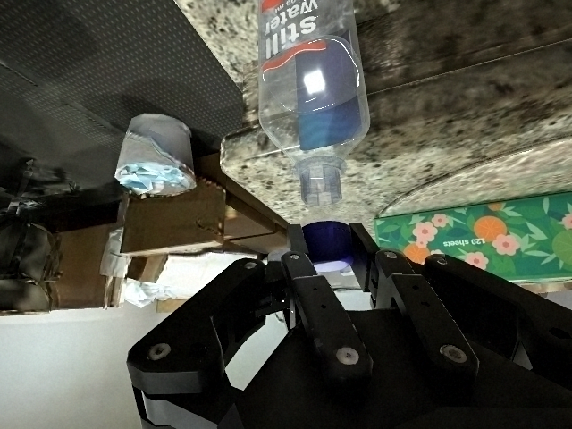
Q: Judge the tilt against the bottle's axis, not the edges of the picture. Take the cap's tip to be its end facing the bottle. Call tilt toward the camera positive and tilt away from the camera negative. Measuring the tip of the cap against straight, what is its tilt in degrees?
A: -6°

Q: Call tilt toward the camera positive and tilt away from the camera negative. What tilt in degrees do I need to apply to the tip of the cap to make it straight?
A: +6°

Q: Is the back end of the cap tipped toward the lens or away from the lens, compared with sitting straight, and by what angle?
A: Toward the lens, 6°
